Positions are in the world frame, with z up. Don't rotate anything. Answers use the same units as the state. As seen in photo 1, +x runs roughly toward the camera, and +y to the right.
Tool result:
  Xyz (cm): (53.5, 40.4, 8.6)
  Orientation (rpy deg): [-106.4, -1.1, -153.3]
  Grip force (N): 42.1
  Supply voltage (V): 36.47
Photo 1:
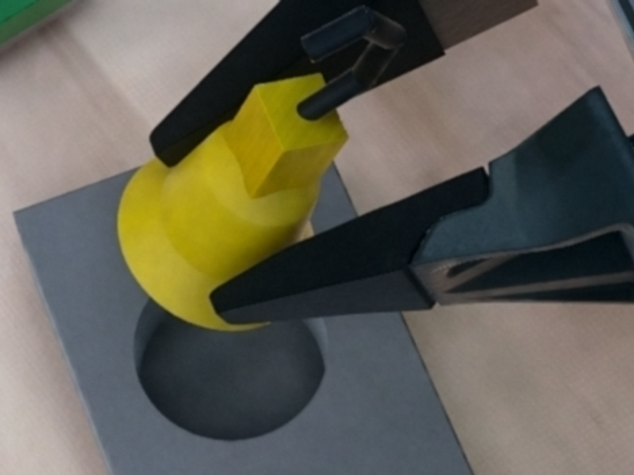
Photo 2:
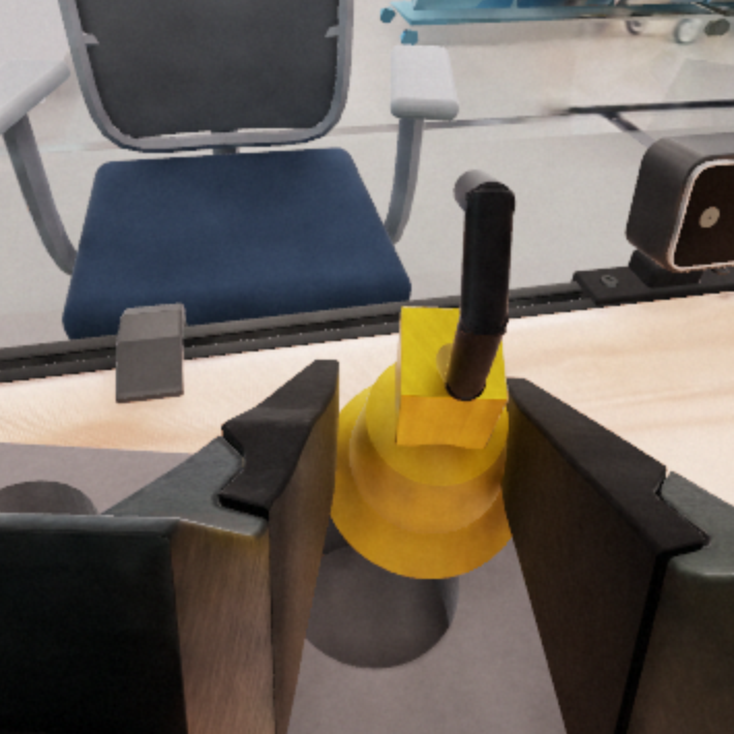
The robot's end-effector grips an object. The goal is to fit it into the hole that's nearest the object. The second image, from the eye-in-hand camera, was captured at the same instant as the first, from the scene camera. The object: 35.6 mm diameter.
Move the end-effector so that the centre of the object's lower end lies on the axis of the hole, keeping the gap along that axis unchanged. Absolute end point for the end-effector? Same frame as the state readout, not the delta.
(54.2, 40.6, 8.6)
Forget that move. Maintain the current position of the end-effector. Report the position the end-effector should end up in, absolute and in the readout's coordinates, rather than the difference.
(53.5, 40.4, 8.6)
